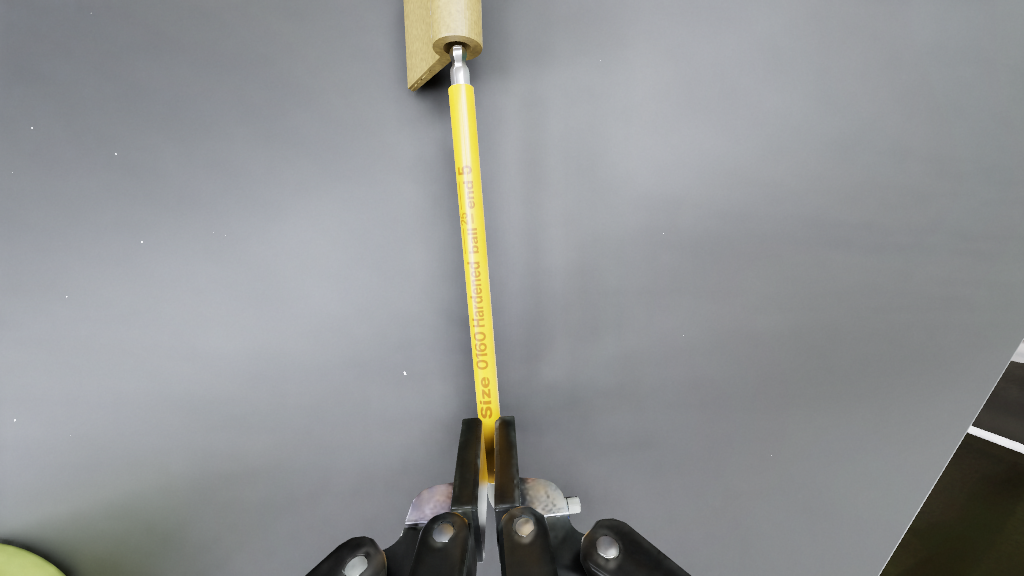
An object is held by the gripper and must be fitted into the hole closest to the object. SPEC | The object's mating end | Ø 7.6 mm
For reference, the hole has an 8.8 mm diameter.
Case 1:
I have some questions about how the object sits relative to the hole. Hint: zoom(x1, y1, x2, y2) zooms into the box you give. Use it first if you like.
zoom(420, 30, 540, 150)
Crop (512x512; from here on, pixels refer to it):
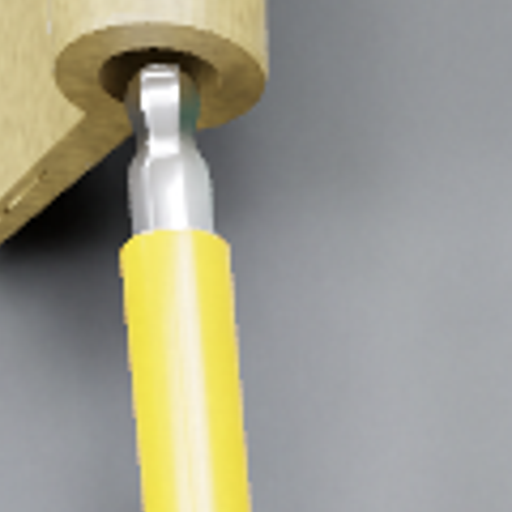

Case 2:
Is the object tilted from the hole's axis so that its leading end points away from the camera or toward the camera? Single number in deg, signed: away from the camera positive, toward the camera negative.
-2.8

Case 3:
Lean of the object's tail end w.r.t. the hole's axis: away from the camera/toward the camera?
Away

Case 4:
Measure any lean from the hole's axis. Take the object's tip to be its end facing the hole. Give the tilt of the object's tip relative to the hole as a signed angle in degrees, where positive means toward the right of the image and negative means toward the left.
-3.2°

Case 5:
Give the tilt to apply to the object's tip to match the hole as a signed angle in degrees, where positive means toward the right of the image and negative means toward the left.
+3.2°

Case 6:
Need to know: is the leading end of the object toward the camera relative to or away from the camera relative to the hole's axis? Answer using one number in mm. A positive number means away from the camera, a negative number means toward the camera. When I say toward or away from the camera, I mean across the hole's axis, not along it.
-3.0

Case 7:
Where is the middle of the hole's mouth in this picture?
x=160, y=80

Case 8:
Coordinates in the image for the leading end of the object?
x=159, y=74

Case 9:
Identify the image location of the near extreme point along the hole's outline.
x=158, y=47

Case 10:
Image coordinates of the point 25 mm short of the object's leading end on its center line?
x=193, y=451

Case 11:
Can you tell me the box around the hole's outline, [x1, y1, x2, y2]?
[97, 47, 221, 111]

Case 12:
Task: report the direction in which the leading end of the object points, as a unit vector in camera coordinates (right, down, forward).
[-0.07, -0.98, -0.16]

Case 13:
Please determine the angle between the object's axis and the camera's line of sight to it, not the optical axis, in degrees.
66.5 degrees

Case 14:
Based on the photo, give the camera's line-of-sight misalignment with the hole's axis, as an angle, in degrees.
63.9 degrees

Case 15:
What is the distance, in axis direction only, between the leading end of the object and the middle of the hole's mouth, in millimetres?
1.0 mm

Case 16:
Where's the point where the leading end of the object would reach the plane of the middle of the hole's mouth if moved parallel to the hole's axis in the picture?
x=159, y=58

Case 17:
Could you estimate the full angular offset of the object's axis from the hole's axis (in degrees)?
4.3 degrees
